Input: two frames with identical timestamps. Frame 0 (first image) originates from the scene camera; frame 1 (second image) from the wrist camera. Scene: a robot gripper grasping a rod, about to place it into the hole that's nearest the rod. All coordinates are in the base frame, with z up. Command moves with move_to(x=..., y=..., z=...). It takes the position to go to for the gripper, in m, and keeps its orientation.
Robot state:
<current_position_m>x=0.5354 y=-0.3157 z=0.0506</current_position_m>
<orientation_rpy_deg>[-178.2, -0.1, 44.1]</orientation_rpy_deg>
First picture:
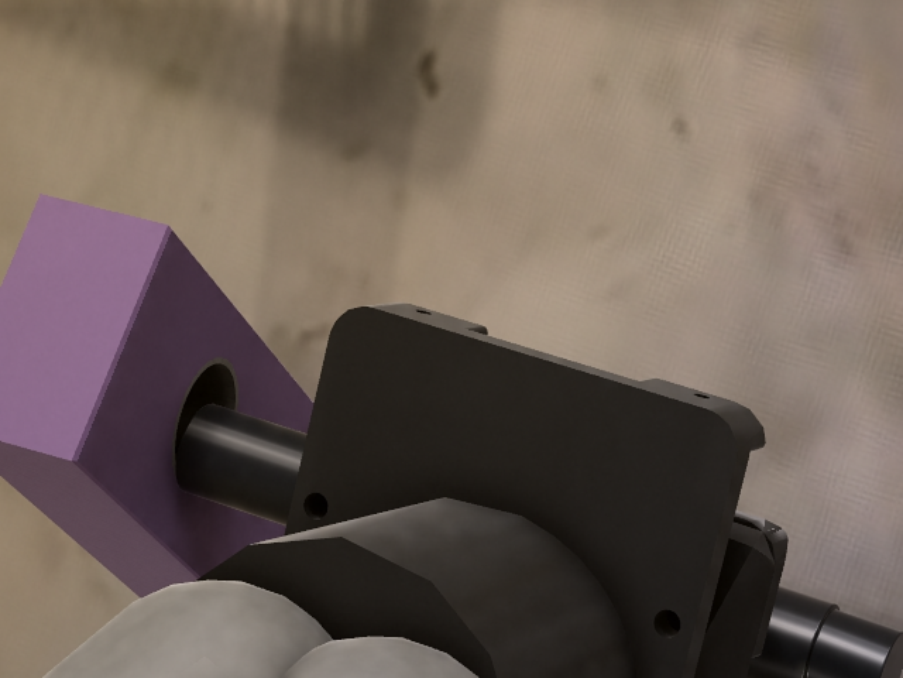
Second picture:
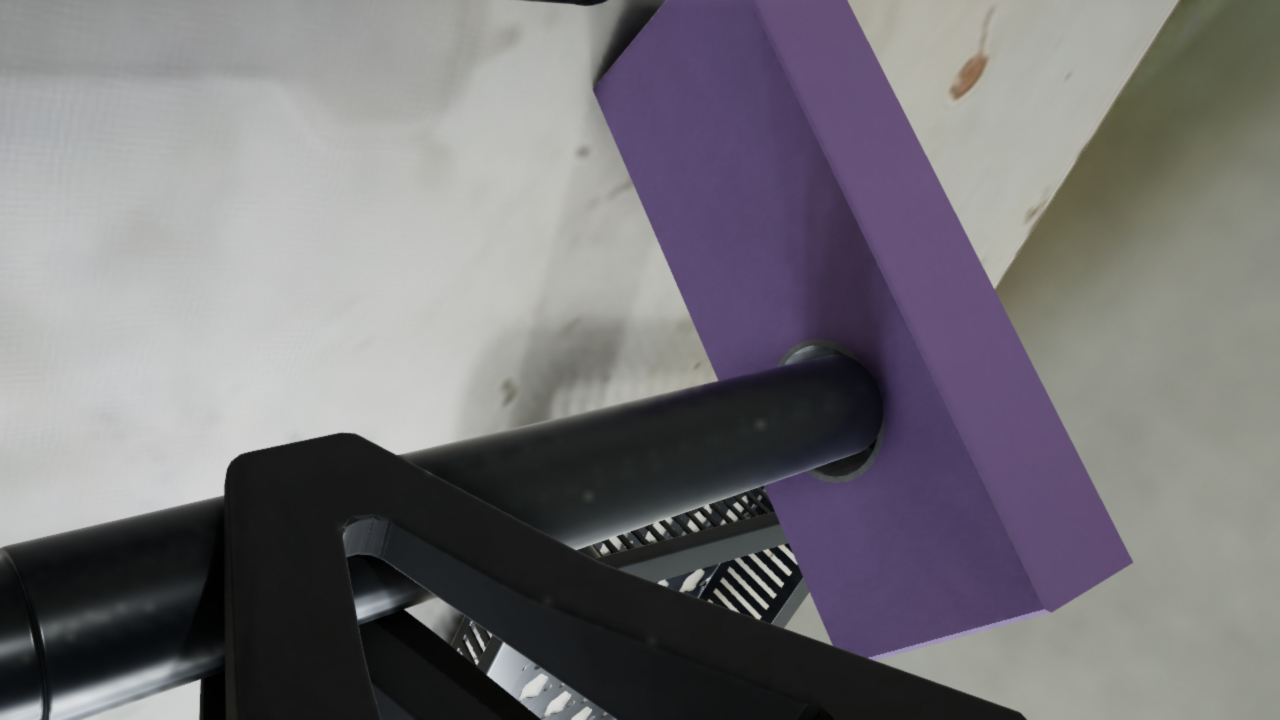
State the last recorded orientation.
[-178.2, -0.1, 44.1]
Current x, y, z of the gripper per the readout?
x=0.5354 y=-0.3157 z=0.0506
